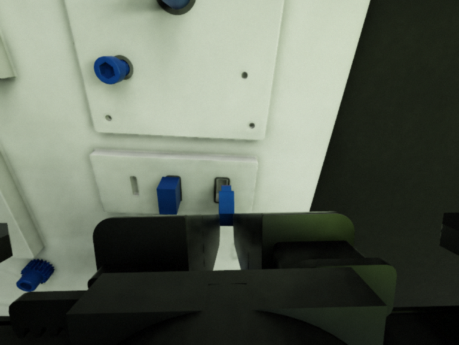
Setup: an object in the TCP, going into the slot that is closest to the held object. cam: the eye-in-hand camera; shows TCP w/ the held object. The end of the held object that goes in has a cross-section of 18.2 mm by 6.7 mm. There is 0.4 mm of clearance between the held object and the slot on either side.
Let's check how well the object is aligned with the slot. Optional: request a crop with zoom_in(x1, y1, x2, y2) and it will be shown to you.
zoom_in(180, 150, 280, 250)
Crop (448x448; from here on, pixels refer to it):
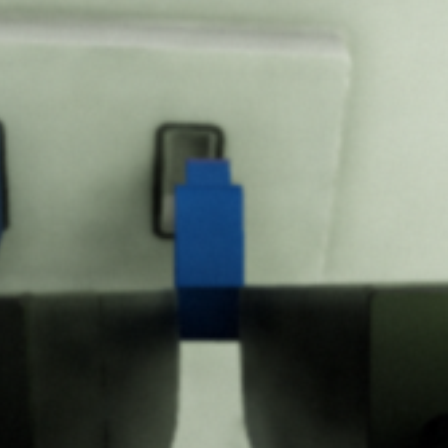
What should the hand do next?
Shift the object 3 mm left and 2 mm farther from the camera. Then slide it straight in.
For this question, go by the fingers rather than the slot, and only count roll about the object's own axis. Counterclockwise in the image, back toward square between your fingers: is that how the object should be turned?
Yes
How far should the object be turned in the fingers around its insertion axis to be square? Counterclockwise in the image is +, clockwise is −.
3°
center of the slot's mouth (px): (187, 183)
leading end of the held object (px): (206, 208)
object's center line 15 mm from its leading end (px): (207, 265)
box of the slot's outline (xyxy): [162, 132, 213, 232]
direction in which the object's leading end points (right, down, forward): [-0.03, -0.47, 0.88]
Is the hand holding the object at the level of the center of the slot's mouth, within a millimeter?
no
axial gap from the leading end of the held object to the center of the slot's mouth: 10 mm
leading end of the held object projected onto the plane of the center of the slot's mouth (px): (206, 174)
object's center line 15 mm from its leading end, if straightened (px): (207, 267)
